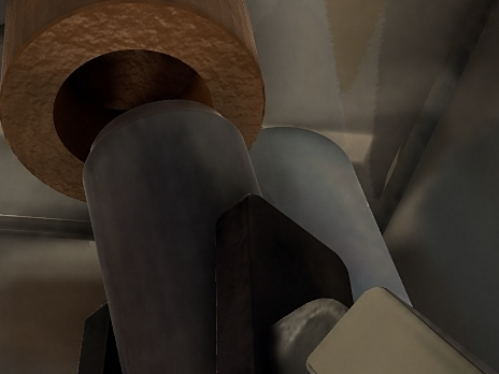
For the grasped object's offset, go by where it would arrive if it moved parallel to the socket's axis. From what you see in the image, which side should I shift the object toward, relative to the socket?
The left

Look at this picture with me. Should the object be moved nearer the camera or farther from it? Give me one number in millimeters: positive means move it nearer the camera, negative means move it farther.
-2 mm

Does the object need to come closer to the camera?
No.

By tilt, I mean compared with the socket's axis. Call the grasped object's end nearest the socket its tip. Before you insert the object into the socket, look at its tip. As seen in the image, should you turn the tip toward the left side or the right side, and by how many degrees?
The right side, 8 degrees

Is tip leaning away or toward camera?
toward

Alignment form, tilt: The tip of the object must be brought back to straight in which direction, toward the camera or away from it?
The tip must be brought back 11° away from the camera.

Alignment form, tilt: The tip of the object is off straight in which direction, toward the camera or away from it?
The tip is off straight by 11° toward the camera.
